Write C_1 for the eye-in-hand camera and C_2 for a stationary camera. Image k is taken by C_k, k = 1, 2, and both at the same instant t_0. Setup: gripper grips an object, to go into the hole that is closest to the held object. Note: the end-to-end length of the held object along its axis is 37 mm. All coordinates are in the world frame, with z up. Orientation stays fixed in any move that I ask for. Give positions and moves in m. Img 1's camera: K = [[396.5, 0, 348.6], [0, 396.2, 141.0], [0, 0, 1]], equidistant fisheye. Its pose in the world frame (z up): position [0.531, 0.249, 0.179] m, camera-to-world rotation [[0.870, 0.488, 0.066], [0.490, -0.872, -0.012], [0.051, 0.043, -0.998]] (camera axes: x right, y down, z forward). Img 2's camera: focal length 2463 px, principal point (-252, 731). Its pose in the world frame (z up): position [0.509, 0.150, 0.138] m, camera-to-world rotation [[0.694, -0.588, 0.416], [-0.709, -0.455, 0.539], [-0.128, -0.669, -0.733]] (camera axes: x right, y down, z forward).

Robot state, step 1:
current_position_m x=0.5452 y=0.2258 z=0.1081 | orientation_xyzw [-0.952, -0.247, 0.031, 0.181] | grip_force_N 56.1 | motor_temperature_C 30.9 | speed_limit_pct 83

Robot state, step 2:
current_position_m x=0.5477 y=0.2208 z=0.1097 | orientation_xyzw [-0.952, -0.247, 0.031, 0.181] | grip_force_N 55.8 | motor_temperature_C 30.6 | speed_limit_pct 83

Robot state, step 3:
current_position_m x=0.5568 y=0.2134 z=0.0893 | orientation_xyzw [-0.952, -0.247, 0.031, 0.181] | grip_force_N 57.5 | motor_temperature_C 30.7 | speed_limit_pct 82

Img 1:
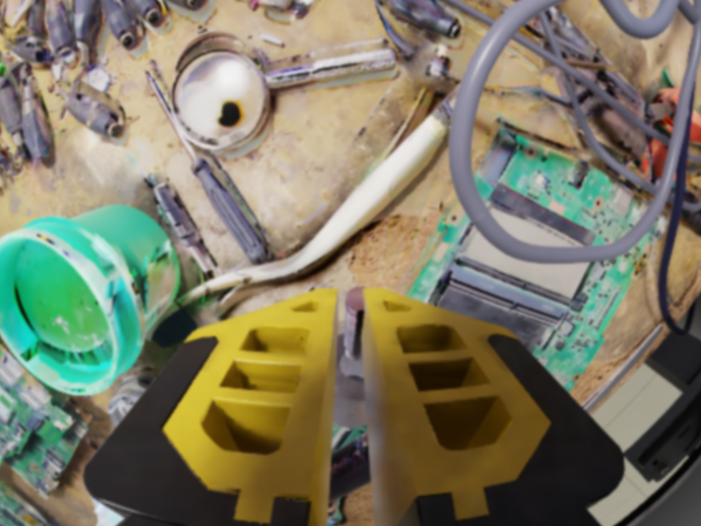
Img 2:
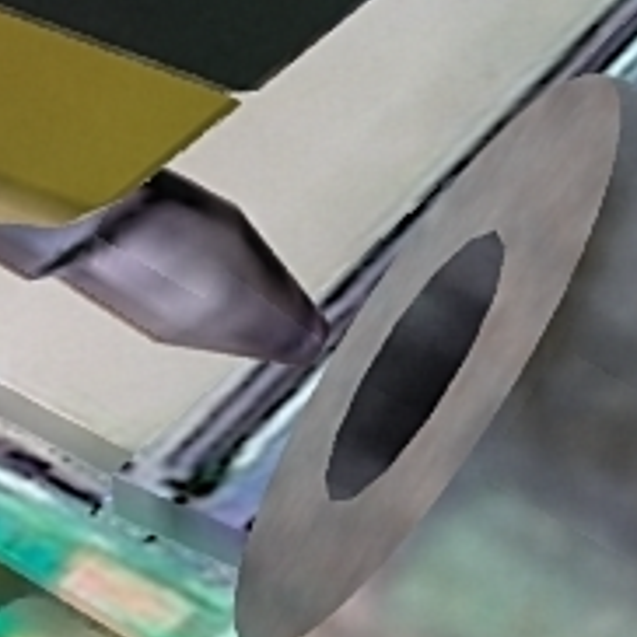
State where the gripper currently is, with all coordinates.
x=0.5568 y=0.2134 z=0.0893
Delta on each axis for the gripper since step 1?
x=0.0116 y=-0.0124 z=-0.0188
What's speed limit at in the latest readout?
82%
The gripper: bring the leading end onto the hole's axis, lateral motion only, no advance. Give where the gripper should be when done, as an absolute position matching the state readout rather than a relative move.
x=0.5583 y=0.2141 z=0.0893
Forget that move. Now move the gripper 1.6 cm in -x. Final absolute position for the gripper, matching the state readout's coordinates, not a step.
x=0.5408 y=0.2134 z=0.0893
